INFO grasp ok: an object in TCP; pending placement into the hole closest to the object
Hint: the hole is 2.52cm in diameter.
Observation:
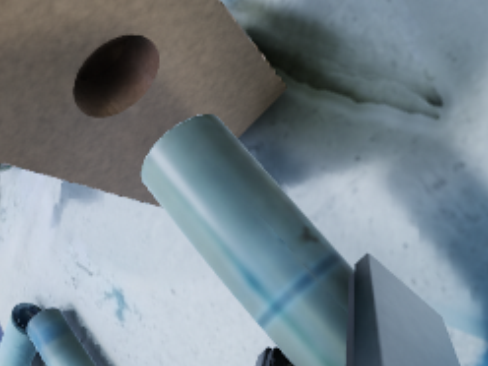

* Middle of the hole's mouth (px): [117, 77]
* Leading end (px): [181, 150]
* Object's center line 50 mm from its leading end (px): [315, 307]
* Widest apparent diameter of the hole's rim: 99 px
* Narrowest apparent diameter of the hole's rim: 66 px
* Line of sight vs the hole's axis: 45.4°
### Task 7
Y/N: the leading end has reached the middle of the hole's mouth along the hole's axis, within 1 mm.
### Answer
No
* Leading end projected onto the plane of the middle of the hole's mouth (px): [132, 93]
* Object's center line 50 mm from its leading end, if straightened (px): [318, 303]
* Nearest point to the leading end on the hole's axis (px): [167, 136]
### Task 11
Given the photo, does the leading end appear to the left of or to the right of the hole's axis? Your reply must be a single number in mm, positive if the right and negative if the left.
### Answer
0.4
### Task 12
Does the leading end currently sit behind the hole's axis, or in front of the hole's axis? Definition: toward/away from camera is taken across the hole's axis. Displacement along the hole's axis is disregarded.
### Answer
Behind
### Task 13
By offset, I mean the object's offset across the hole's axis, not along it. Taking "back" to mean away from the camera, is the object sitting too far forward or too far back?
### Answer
too far back
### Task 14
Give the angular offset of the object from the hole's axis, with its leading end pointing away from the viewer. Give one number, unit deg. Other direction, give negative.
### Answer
-5.7
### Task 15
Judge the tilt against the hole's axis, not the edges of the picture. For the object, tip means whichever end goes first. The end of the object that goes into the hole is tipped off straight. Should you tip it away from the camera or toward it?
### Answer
away
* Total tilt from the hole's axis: 5.9°
